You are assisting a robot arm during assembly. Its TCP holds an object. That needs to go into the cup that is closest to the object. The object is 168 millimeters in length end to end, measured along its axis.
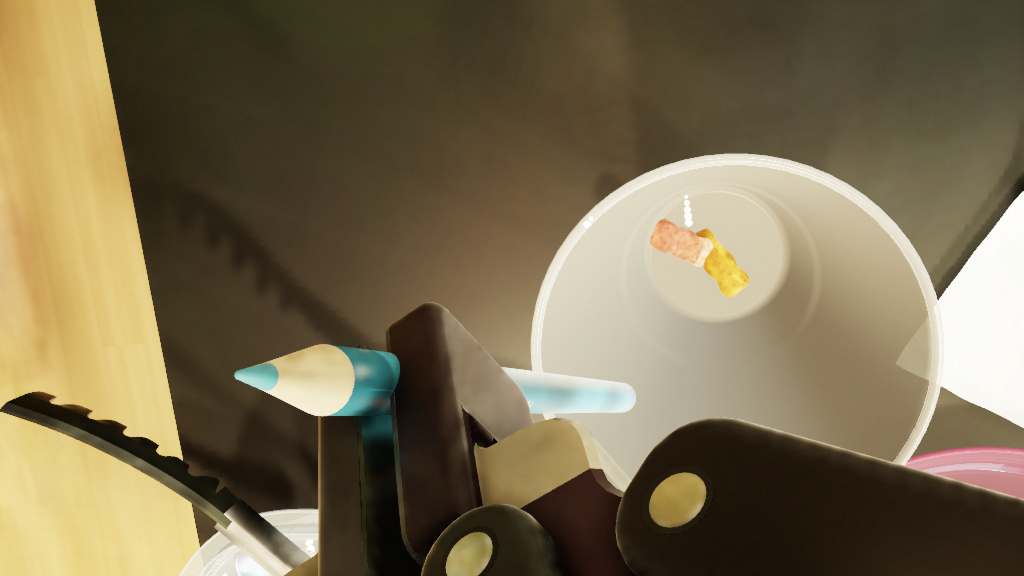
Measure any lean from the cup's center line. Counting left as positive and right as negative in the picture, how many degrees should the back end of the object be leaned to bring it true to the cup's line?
-9°

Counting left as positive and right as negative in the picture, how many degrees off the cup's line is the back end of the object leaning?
9°

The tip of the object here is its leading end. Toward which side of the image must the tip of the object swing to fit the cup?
Left

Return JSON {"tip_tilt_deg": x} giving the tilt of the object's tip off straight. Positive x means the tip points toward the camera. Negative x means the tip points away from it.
{"tip_tilt_deg": -17}

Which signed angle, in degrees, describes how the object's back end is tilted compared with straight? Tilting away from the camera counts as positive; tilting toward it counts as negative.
-17°

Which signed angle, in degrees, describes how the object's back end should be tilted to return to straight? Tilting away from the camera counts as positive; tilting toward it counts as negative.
+17°

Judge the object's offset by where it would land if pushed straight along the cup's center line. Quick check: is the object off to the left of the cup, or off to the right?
It's off to the left.

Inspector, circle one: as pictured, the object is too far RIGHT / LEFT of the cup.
Left

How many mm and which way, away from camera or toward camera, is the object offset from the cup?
11.7 mm away from the camera.
